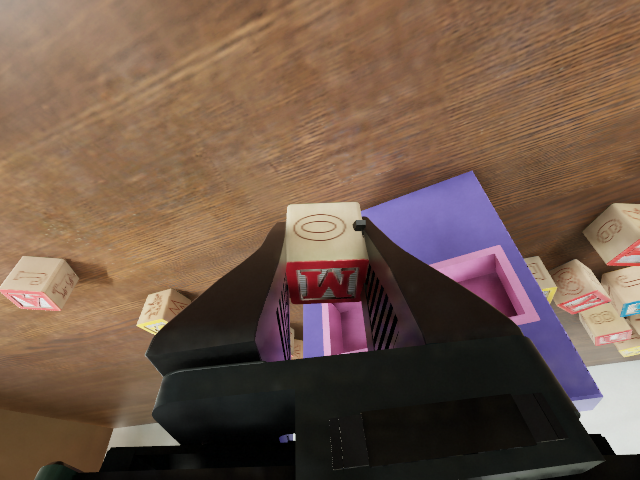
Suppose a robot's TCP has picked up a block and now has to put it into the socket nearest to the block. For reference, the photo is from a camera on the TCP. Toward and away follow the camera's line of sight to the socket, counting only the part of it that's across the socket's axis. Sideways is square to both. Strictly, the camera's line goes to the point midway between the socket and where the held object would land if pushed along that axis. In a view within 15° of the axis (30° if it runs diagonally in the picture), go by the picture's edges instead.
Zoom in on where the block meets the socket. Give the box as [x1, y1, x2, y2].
[200, 140, 440, 380]
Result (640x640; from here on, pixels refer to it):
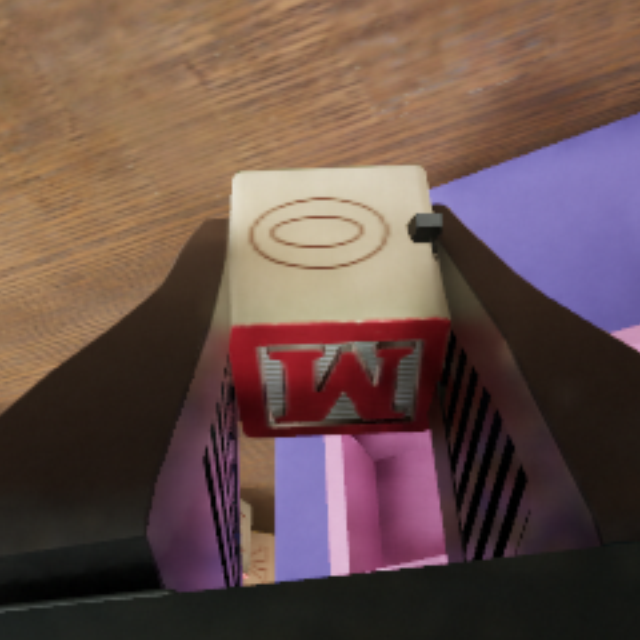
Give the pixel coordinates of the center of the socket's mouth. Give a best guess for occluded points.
[418, 478]
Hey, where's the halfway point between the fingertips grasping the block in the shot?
[329, 245]
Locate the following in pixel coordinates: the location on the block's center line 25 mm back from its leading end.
[333, 260]
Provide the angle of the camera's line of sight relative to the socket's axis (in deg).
31 degrees
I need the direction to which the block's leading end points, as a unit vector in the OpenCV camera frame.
[0.02, 0.65, 0.76]
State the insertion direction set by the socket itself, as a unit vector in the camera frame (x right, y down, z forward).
[0.44, 0.57, 0.69]
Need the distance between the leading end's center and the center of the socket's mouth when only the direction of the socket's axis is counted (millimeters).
37.5 mm
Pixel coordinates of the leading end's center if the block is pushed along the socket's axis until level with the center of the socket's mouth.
[415, 450]
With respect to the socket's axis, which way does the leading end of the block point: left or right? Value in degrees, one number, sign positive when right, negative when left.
-21
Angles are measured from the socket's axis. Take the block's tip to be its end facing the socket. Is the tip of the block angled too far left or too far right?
Too far left
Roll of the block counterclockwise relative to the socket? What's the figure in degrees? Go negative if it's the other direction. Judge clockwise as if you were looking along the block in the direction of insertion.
0
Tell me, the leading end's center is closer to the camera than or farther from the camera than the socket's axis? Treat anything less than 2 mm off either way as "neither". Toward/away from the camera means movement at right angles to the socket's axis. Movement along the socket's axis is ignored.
Farther
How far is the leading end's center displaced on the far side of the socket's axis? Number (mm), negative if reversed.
5.1
